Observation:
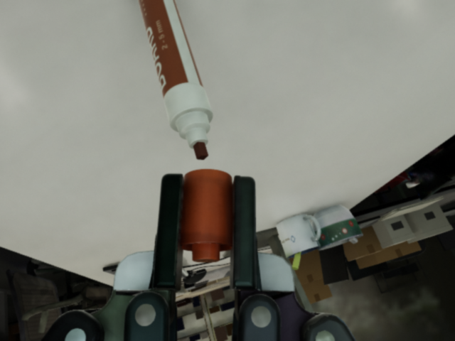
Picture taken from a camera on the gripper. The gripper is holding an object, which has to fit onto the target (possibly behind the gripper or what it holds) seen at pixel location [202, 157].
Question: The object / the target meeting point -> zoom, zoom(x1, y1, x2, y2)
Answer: zoom(150, 130, 290, 270)
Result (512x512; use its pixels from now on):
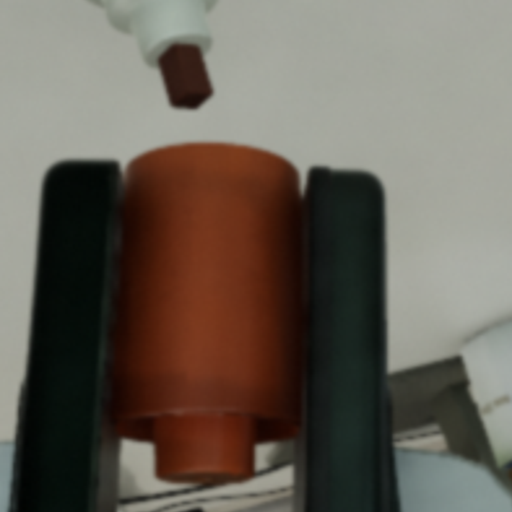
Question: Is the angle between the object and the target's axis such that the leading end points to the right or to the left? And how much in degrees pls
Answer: Right, 16°
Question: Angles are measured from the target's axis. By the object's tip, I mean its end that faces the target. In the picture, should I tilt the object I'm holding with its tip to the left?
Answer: Yes
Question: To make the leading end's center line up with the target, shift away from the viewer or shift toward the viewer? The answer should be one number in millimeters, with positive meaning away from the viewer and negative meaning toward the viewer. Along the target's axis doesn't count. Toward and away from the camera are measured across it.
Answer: -0.3
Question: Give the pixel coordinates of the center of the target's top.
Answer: (192, 101)
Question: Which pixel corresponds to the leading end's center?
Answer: (212, 175)
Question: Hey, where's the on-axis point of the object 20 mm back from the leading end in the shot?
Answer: (207, 369)
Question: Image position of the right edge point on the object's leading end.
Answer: (301, 173)
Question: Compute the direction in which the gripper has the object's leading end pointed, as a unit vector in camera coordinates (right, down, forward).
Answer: [0.00, -0.92, 0.39]
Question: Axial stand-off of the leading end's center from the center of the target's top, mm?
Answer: 8.5 mm
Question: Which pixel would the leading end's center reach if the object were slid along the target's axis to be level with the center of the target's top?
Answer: (191, 103)
